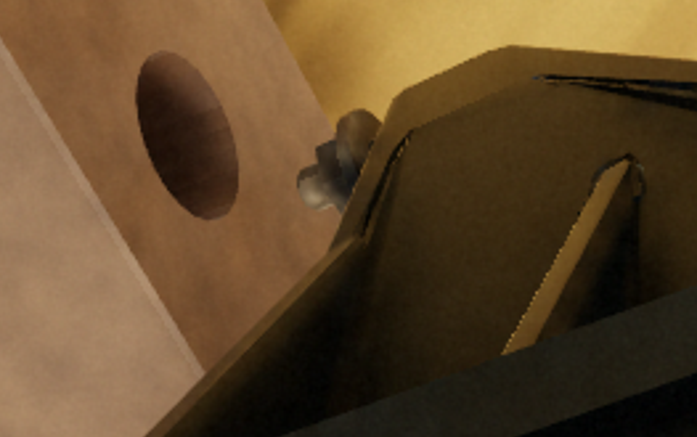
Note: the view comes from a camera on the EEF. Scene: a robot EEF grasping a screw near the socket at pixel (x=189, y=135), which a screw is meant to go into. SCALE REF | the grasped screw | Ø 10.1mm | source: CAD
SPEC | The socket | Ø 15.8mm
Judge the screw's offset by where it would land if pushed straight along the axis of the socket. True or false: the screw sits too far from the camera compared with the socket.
True

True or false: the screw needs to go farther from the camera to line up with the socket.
False

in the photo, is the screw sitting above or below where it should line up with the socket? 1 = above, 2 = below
2

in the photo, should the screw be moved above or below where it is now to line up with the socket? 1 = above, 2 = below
1

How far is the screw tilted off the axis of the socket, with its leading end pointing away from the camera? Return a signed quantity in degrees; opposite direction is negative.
1
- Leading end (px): [306, 191]
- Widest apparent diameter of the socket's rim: 179 px
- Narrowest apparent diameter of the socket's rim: 87 px
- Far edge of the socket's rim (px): [229, 123]
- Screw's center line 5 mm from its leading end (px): [353, 172]
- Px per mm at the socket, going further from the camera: 5.5
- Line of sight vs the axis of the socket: 61°
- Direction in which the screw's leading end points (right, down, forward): [-0.86, 0.36, 0.36]
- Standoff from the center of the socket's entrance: 6.1 mm
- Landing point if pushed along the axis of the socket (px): [250, 210]
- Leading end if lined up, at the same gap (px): [247, 113]
